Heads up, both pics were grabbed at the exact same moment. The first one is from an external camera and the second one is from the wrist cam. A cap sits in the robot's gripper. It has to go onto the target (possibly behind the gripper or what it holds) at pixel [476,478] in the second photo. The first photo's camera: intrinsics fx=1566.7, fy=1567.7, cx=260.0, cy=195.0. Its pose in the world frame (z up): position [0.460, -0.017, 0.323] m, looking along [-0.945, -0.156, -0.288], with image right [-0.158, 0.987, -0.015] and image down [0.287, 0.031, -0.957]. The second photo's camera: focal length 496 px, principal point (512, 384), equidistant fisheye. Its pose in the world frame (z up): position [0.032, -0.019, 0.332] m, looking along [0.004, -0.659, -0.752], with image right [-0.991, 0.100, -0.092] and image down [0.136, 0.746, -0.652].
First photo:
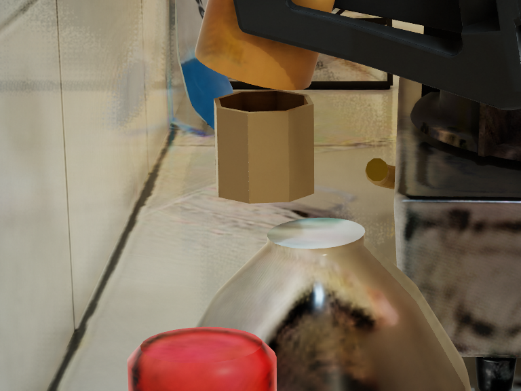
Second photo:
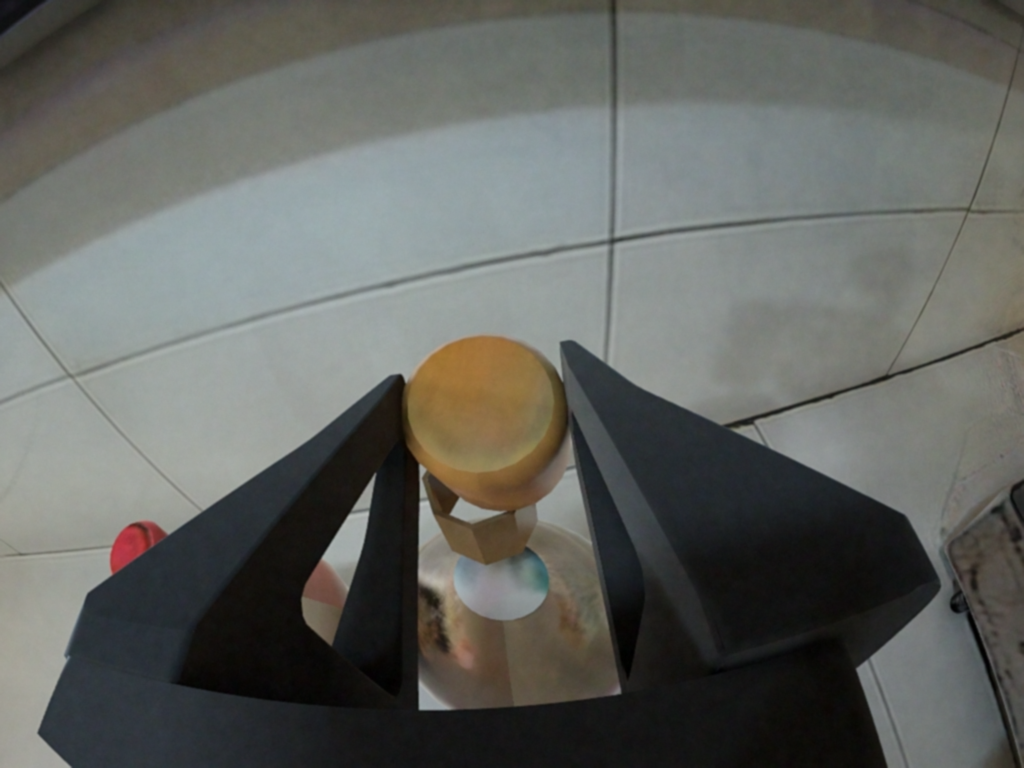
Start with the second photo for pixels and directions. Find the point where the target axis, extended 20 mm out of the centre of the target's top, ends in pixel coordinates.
(462, 432)
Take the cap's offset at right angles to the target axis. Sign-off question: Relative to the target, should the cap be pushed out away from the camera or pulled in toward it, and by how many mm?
In toward the camera, 3.0 mm
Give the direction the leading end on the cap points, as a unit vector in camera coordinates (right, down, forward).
[0.08, 0.41, 0.91]
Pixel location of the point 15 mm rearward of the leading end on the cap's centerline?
(494, 423)
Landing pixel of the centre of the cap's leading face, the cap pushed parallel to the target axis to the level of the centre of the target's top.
(504, 460)
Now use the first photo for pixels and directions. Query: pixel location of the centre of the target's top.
(263, 101)
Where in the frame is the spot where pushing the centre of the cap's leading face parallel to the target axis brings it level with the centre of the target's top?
(253, 94)
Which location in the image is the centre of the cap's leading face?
(252, 67)
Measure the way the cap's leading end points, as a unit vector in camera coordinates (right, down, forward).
[-0.26, 0.90, 0.34]
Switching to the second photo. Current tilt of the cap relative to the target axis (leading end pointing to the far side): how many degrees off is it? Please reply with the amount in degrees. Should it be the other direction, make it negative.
+16
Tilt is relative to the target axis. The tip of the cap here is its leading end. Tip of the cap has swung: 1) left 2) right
2
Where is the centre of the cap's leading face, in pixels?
(501, 444)
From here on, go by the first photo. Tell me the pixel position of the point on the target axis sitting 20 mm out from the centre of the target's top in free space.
(262, 29)
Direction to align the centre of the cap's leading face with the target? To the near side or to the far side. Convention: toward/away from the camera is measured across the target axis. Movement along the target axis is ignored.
Near side
